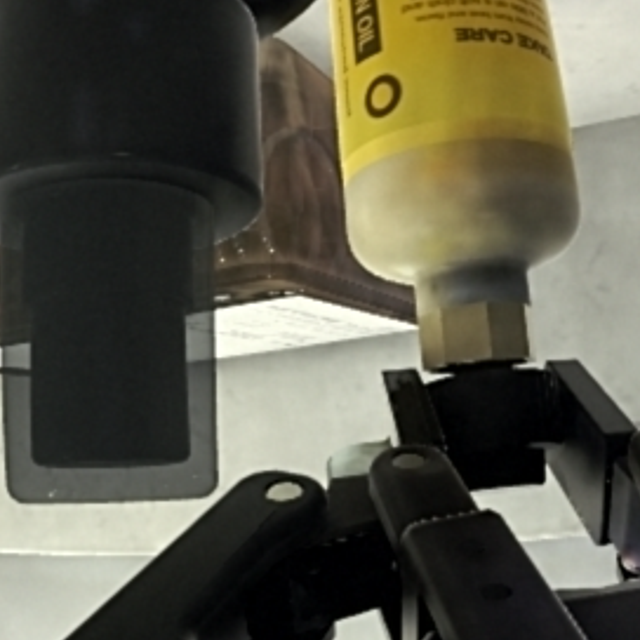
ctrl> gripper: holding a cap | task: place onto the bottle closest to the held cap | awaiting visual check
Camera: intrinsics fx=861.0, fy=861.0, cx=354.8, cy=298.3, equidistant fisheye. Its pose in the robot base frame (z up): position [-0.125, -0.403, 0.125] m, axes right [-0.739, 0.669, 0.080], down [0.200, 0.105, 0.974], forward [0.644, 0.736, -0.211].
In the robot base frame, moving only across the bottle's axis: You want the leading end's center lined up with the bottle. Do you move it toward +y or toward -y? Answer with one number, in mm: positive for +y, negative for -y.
-0.8
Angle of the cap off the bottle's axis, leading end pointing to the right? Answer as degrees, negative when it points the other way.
-1
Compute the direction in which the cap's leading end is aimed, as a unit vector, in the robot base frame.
[0.06, 0.06, -1.00]
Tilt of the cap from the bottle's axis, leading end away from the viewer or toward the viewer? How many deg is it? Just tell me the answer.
5 deg away
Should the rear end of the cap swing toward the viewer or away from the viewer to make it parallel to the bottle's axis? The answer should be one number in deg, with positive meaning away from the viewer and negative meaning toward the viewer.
+5
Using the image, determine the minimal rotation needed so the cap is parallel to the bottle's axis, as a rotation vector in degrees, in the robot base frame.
[-4, 3, 0]
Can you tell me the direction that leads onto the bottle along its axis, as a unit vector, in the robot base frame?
[0.00, 0.00, -1.00]
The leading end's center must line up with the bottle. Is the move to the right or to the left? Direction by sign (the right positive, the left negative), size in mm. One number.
-0.7
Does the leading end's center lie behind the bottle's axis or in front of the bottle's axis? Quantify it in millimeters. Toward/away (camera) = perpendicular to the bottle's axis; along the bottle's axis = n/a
Can't tell exactly from this view: somewhere between 3.0 mm in front and 12.0 mm behind. I'd look again from closer, or from another side.
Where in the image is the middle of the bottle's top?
[480, 366]
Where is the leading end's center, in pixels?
[485, 383]
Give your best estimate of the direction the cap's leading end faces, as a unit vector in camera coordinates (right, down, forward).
[-0.08, -0.95, 0.29]
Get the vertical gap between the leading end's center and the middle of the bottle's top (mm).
3.3
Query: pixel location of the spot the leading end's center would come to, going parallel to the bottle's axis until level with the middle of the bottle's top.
[483, 366]
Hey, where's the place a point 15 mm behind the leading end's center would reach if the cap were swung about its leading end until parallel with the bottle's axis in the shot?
[492, 462]
